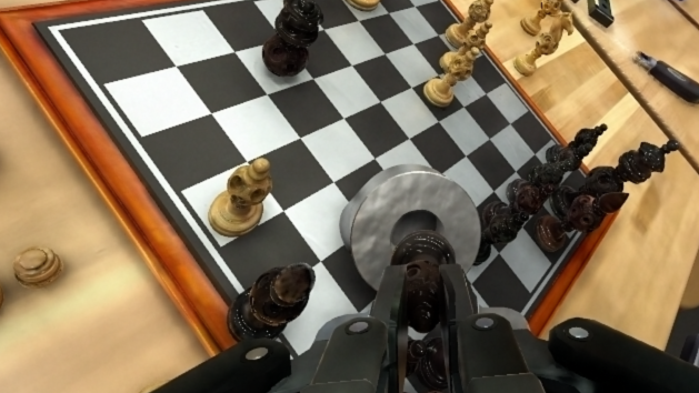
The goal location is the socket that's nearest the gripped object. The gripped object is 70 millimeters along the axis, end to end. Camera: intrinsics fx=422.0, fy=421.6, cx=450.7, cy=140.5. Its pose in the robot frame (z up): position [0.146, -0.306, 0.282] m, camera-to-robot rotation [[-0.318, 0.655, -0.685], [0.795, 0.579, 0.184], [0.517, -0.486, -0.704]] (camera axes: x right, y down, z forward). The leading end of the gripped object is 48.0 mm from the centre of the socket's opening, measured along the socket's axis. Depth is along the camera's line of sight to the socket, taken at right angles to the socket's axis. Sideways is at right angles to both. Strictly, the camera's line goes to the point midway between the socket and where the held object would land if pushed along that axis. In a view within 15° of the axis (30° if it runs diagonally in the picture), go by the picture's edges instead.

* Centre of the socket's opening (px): x=418, y=237
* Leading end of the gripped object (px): x=423, y=261
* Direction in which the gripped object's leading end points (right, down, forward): [-0.07, 0.04, 1.00]
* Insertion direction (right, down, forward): [-0.23, -0.06, 0.97]
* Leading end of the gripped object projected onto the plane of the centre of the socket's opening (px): x=409, y=232
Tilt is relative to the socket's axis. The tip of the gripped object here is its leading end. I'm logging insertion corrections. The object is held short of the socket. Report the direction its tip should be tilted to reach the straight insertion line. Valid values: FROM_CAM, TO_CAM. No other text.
TO_CAM
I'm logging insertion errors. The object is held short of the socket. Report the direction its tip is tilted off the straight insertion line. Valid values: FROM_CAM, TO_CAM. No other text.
FROM_CAM
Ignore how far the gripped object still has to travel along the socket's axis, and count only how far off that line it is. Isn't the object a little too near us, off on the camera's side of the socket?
Yes
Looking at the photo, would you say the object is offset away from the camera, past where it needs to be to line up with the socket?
No
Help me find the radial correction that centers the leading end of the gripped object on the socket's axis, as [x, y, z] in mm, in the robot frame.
[-0.7, 5.7, 0.3]
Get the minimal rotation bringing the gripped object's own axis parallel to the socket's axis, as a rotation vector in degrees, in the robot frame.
[-8, -1, 7]
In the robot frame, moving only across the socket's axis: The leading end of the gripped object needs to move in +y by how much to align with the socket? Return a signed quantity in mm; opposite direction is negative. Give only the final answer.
5.7
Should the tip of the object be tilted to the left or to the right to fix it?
The tip should be tilted to the left.
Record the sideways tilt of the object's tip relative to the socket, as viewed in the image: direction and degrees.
Right, 6°
